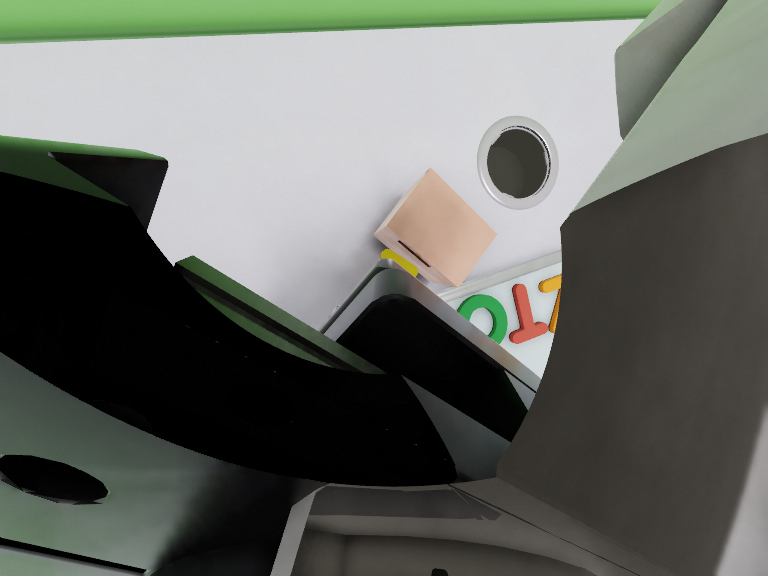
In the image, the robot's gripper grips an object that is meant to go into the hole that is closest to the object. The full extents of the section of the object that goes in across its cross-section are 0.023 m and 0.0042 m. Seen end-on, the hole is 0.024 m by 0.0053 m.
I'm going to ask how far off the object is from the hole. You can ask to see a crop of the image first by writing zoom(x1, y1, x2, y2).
zoom(360, 200, 460, 300)
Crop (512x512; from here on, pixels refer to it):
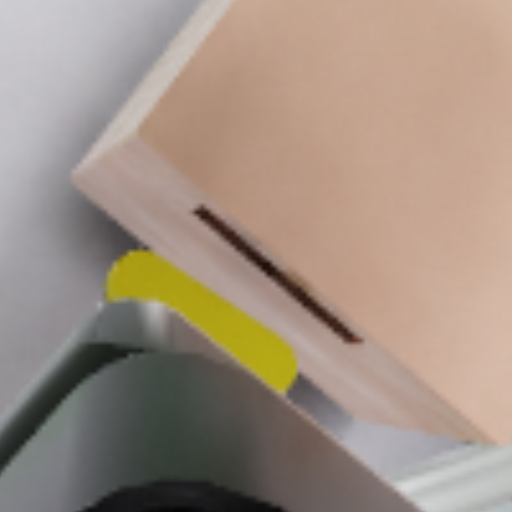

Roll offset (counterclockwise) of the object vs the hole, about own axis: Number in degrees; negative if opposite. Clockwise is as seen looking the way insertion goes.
7
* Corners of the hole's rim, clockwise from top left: (189, 210), (203, 205), (367, 344), (347, 344)
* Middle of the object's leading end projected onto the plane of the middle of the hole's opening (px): (254, 254)
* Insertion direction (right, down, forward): [0.60, -0.80, 0.05]
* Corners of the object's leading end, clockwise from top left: (145, 236), (306, 351), (292, 359), (135, 248)
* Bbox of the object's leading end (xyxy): [135, 236, 306, 359]

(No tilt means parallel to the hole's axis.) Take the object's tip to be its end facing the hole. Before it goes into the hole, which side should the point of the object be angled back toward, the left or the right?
It should be angled back toward the right.

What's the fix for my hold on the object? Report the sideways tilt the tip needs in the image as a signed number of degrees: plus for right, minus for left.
4°
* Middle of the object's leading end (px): (220, 299)
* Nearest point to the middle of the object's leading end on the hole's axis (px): (245, 322)
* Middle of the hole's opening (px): (278, 277)

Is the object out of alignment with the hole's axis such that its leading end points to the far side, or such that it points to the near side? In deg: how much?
11° to the far side

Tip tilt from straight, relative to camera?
11° away from the camera.
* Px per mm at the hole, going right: 9.1
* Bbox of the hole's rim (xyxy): [189, 205, 367, 344]
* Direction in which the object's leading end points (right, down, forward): [0.52, -0.82, 0.23]
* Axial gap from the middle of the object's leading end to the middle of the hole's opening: 6 mm
